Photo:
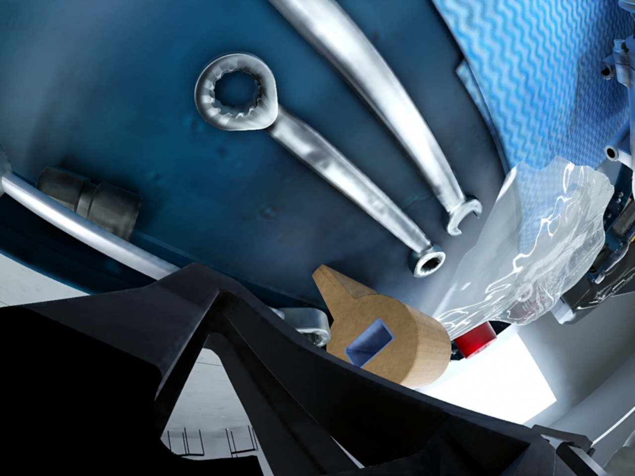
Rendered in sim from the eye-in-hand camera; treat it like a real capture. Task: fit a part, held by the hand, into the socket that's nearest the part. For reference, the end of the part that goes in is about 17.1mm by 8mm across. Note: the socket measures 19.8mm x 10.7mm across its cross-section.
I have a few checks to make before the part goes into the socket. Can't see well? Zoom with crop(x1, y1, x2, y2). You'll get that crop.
crop(260, 280, 410, 430)
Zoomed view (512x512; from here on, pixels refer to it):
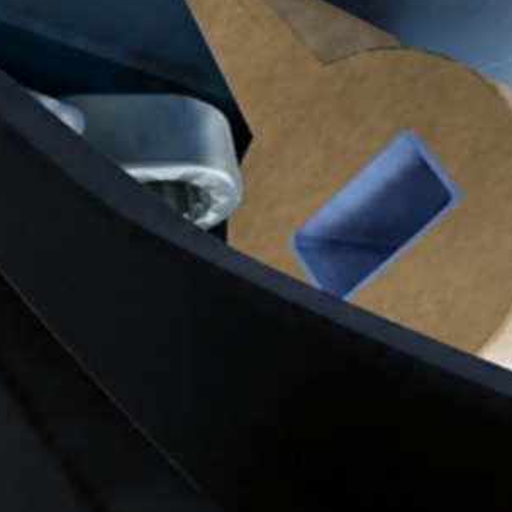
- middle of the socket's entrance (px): (369, 220)
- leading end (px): (210, 192)
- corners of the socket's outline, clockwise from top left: (290, 238), (403, 132), (455, 198), (333, 306)
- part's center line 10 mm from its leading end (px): (135, 168)
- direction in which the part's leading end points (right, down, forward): [0.72, 0.44, 0.54]
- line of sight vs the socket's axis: 30°
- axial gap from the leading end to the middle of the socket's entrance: 24.1 mm
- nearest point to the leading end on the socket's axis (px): (246, 198)
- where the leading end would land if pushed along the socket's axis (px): (336, 215)
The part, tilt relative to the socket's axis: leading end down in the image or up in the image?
down
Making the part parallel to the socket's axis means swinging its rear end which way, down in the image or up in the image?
down
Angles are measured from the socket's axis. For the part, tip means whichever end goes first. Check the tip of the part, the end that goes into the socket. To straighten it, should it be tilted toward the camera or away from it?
Away from it
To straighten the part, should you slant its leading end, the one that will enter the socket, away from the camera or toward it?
away
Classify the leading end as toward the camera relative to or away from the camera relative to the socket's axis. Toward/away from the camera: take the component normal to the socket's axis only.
away
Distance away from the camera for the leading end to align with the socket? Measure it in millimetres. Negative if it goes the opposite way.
-4.6
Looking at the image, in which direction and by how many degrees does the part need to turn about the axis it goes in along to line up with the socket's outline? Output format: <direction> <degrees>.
counterclockwise 14
